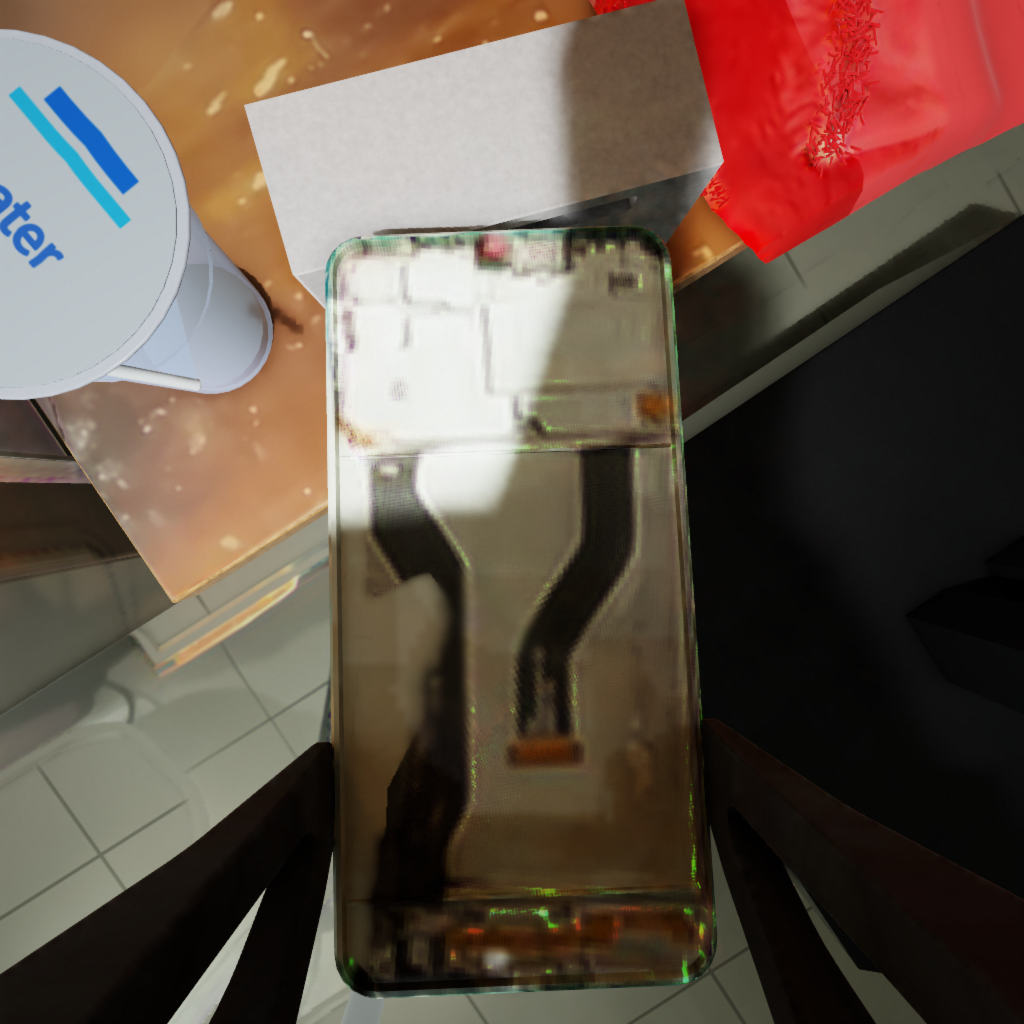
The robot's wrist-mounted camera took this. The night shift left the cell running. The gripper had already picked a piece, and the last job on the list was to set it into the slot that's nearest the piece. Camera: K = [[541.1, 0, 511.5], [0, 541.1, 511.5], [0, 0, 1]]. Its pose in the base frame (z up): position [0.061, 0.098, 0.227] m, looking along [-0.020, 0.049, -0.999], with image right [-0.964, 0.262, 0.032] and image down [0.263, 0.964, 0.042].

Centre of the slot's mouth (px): x=495, y=238
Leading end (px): x=496, y=235
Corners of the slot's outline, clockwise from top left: x=352, y=270, x=638, y=195, x=631, y=209, x=359, y=280
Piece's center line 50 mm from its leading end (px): x=506, y=471
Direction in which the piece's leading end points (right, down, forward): [-0.04, -1.00, 0.08]
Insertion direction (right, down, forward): [-0.26, -0.96, -0.05]
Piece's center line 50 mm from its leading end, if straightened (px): x=558, y=466
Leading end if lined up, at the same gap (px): x=505, y=274
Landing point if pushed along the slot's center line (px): x=485, y=192
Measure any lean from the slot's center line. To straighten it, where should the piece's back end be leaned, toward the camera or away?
It should be leaned away from the camera.
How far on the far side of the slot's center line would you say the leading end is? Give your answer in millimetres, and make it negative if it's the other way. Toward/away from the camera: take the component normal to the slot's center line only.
-22
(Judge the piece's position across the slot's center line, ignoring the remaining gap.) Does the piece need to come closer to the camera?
No.
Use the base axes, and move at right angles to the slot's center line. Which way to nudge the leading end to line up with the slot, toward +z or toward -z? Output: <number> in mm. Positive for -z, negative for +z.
+22
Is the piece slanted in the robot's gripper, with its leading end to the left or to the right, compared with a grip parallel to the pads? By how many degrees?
Right, 0.8°
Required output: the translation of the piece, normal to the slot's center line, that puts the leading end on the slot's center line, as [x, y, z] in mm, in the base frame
[-2.3, 0.0, -22.0]
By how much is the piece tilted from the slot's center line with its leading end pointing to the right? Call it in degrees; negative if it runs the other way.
+11.9
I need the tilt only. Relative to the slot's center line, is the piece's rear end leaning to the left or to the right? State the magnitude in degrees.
Left, 11.9°
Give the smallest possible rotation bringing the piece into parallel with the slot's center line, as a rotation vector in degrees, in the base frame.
[-7, 0, 13]
